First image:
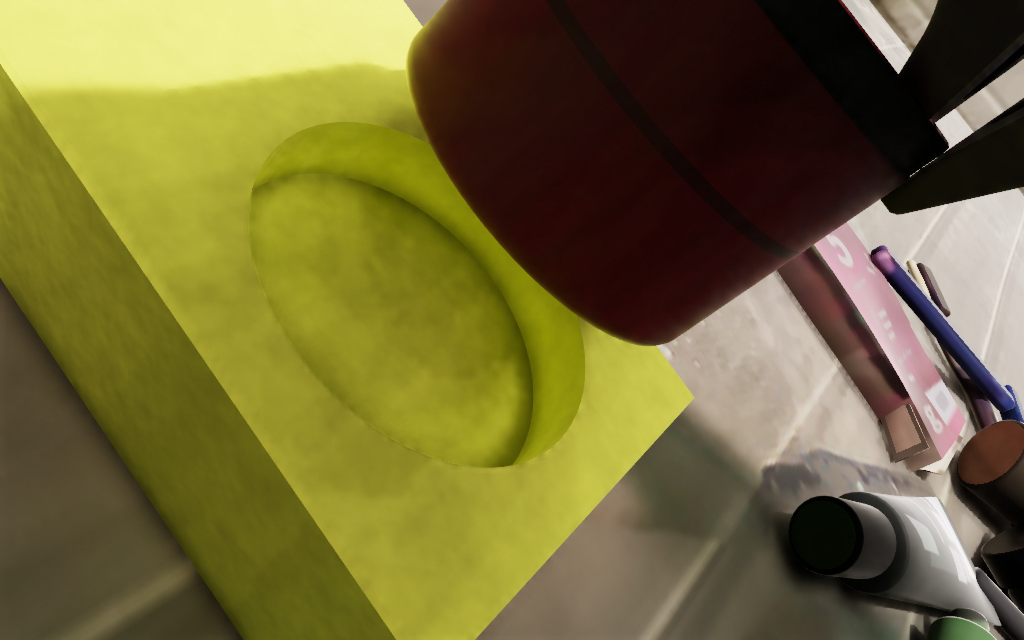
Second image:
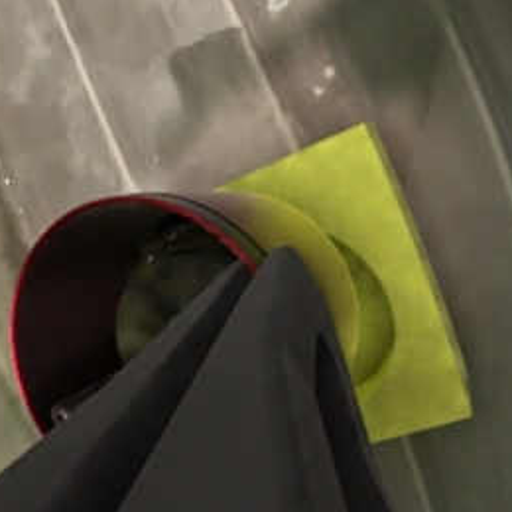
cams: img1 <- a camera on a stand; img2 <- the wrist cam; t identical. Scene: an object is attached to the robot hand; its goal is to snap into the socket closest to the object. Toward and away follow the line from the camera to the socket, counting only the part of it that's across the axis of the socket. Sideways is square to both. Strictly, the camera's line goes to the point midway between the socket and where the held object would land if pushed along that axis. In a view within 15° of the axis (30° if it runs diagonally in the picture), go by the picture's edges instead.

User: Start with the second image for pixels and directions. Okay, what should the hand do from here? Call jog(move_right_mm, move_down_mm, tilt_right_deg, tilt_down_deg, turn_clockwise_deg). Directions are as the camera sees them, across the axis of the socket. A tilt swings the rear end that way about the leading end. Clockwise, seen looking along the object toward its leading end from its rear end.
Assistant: jog(8.1, 12.5, 4, 8, 0)
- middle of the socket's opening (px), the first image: [437, 281]
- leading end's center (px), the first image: [552, 186]
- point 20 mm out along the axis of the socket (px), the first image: [510, 214]
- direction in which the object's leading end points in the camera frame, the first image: [-0.70, 0.55, 0.46]
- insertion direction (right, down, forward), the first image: [-0.62, 0.50, 0.60]
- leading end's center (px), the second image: [237, 315]
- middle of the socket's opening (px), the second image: [283, 331]
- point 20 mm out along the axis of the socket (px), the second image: [265, 360]
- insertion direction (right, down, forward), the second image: [0.35, -0.28, 0.90]
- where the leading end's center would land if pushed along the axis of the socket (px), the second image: [259, 290]
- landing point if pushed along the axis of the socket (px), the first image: [479, 252]
